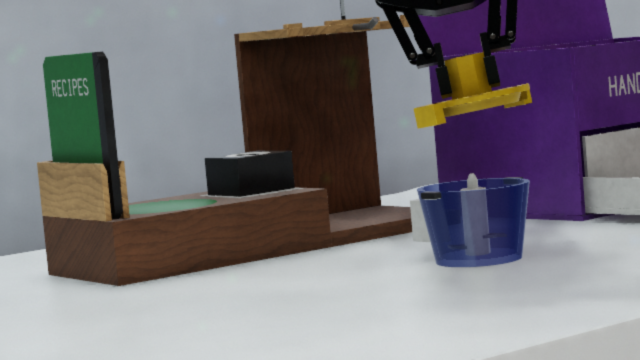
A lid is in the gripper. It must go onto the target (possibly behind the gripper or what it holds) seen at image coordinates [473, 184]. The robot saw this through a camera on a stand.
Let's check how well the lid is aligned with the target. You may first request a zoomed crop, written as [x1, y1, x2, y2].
[380, 30, 610, 260]
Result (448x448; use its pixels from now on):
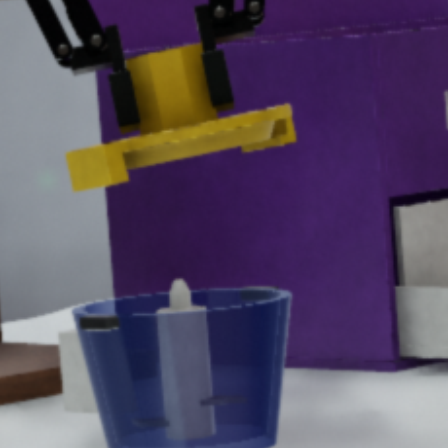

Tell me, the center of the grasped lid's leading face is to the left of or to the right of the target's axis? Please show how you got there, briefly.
Bottom at [187, 166], target at [181, 301]
Gap along the axis ≈ 41.1 mm
Pushed straight on, it lands at [198, 298]
Its miss has a component of 16.7 px to the right
Scale that way ≈ 3.26 px/mm
Offset = 16.7 / 3.26 = 5.1 mm
Answer: Right

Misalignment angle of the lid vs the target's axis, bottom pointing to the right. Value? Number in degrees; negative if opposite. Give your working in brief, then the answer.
Bottom at [187, 166]
30 mm back along its center line: [167, 71]
If it were straight, that would be at [180, 69]
The difference has a component of 12.4 px to the left
At about 3.27 px/mm, that's 12.4 / 3.27 = 3.8 mm
Its back end leans asin(3.8 / 30) = 7° that way, so its bottom points to the right
Answer: 7

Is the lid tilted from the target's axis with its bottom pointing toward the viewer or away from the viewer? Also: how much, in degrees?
2 degrees toward
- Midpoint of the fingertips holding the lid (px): [177, 119]
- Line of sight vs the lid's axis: 89 degrees
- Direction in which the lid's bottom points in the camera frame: [0.21, 0.98, 0.04]
